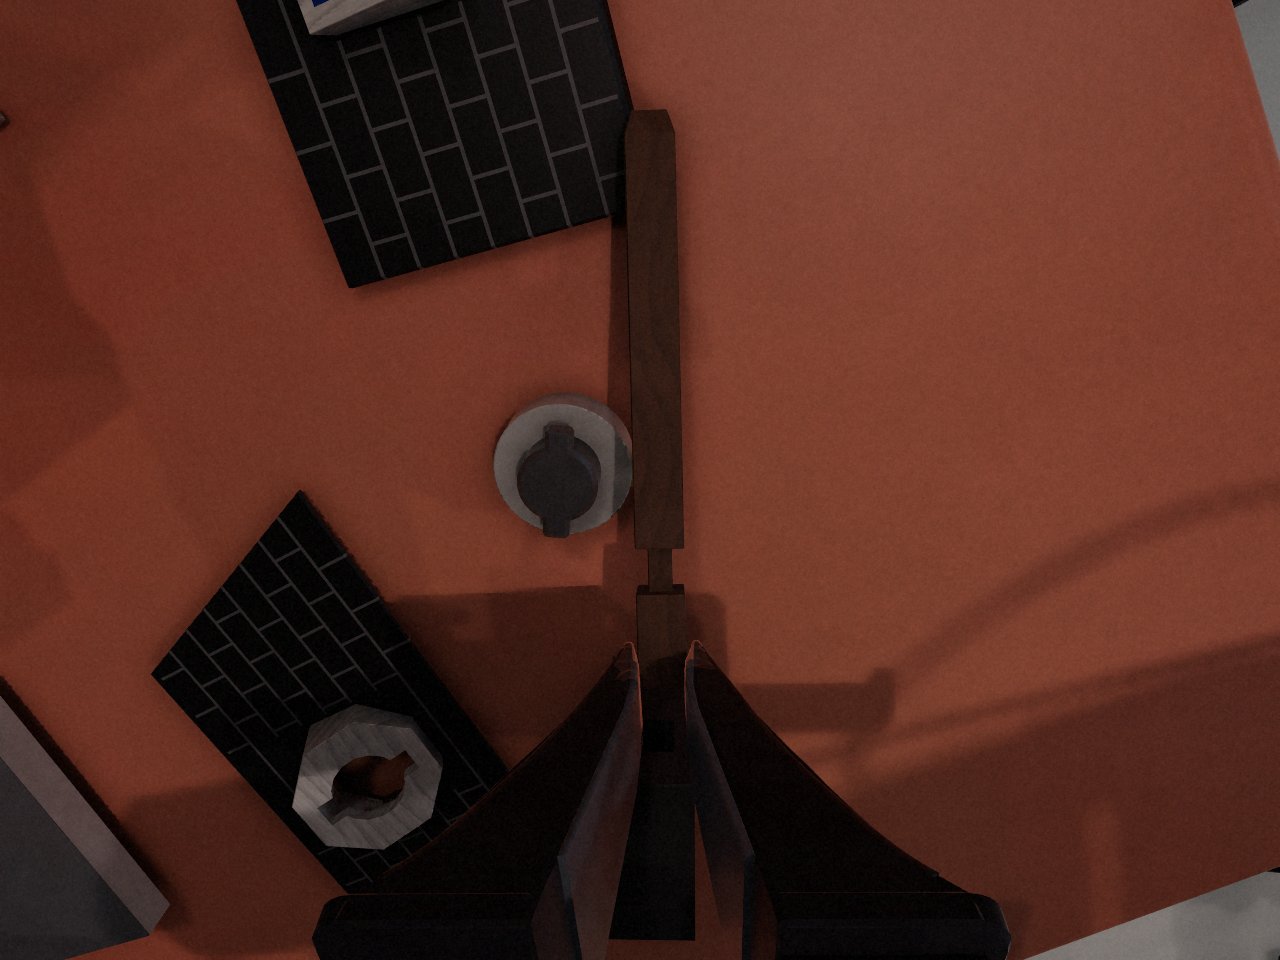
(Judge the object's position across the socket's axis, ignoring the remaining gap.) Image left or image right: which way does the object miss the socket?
Image right
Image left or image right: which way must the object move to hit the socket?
Image left
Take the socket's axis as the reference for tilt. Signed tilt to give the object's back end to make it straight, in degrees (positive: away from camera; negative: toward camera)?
-18°
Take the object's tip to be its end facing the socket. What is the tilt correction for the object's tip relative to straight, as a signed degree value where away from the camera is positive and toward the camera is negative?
+18°
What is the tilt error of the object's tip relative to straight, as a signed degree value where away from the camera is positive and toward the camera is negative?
-18°
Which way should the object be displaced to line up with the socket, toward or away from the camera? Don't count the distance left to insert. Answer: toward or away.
away
